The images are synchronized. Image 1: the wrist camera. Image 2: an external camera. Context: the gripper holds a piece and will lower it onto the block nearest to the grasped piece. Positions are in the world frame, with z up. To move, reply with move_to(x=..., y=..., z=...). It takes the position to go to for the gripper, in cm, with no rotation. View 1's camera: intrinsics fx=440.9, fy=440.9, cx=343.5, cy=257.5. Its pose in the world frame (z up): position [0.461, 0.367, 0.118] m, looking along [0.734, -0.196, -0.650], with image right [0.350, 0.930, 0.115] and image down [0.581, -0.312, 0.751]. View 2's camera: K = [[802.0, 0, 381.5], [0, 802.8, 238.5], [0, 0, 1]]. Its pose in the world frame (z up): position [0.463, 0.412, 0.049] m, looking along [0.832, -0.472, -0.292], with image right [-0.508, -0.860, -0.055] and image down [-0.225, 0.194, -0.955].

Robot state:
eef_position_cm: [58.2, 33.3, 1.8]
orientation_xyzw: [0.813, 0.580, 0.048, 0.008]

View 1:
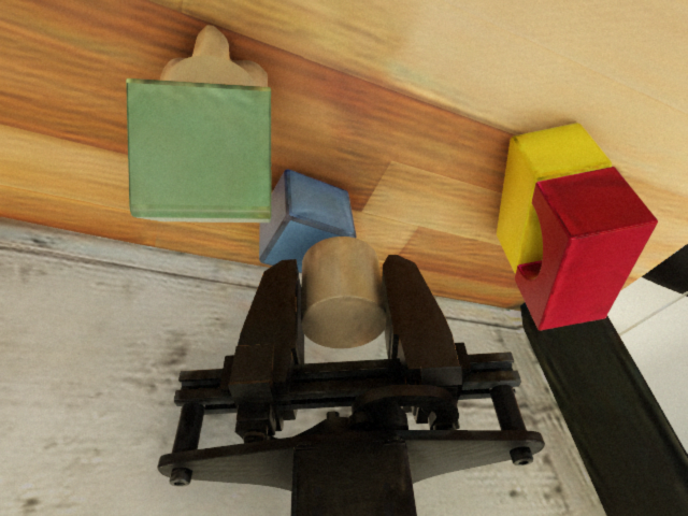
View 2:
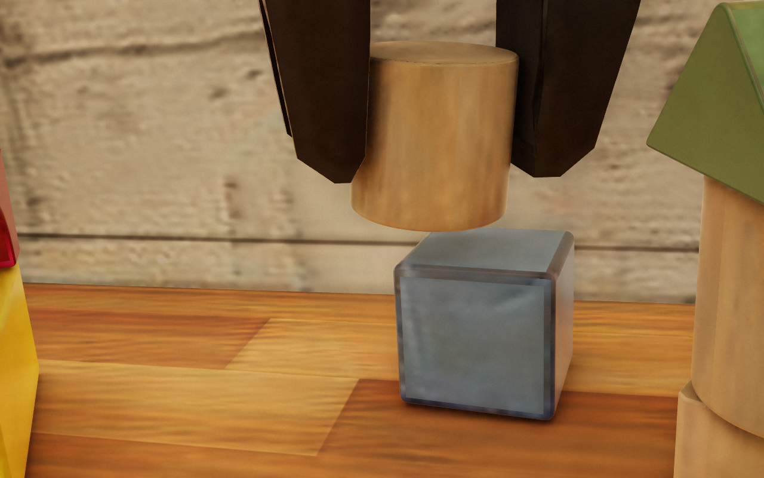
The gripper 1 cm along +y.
move_to(x=58.2, y=34.3, z=1.8)

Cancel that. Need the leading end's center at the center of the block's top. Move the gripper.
move_to(x=57.9, y=32.1, z=0.8)
